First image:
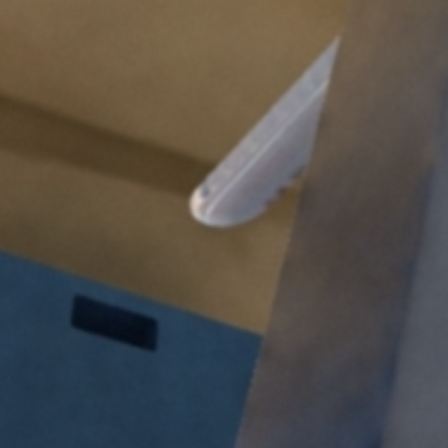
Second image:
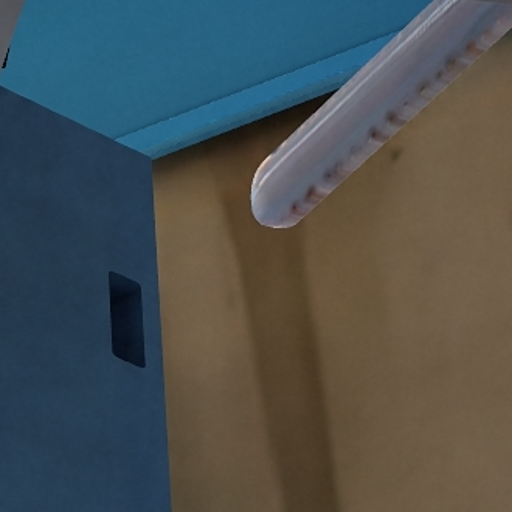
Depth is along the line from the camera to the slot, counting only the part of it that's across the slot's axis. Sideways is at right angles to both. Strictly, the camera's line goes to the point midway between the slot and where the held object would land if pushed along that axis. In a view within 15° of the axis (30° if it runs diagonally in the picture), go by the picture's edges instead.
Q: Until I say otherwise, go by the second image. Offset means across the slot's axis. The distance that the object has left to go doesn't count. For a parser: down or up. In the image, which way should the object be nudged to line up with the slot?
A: down

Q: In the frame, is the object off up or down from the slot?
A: up

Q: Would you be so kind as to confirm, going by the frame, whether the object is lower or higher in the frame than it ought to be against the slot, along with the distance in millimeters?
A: Higher, 1.5 mm

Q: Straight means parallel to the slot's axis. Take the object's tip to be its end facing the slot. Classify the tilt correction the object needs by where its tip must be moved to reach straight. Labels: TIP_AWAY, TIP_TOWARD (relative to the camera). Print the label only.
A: TIP_TOWARD

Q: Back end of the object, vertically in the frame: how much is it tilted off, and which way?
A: 6°, up

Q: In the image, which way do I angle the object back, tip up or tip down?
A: Tip up

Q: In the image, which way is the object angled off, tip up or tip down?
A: Tip down

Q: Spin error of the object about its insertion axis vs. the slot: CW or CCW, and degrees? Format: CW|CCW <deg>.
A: CCW 8

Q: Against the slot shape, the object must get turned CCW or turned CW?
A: CW

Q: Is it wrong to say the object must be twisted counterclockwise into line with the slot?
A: Yes
